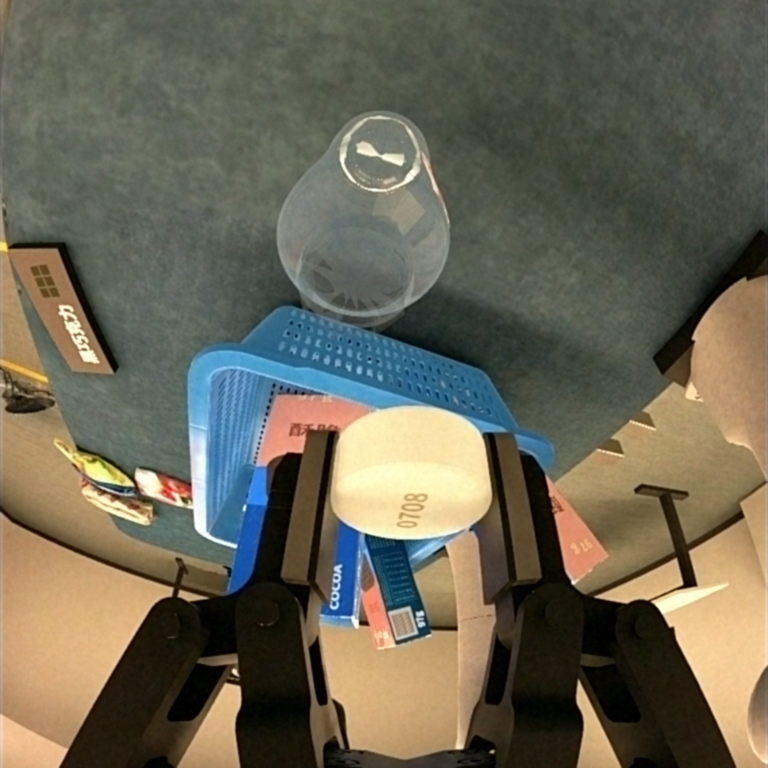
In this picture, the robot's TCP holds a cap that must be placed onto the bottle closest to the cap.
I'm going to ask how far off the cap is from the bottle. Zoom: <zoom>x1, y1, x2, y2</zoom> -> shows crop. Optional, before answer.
<zoom>240, 240, 710, 710</zoom>
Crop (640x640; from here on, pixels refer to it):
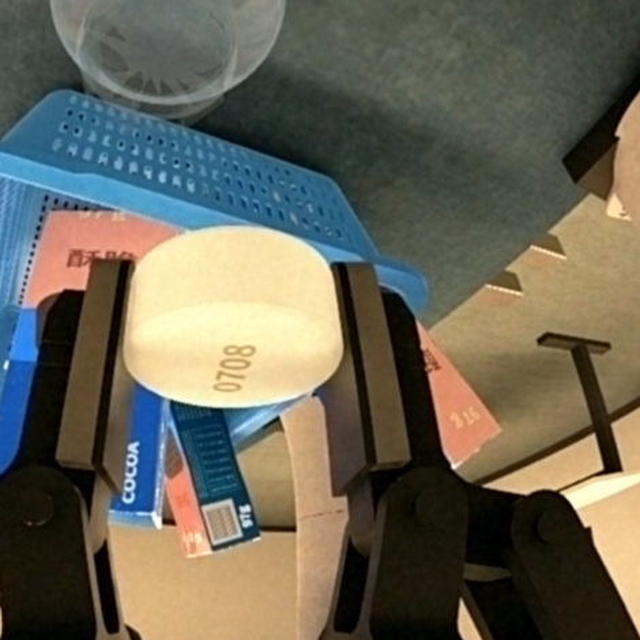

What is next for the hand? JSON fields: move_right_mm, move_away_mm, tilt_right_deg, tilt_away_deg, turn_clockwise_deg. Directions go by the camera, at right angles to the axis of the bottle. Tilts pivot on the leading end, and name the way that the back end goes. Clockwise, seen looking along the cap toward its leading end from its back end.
{"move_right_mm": -17.7, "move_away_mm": -20.0, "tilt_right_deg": -1, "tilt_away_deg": 0, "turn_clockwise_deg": 0}
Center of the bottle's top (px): x=151, y=76
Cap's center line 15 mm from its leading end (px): x=233, y=362
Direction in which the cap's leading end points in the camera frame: [0.03, -0.72, 0.69]
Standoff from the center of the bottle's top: 34.5 mm
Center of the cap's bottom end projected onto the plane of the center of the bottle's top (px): x=231, y=157
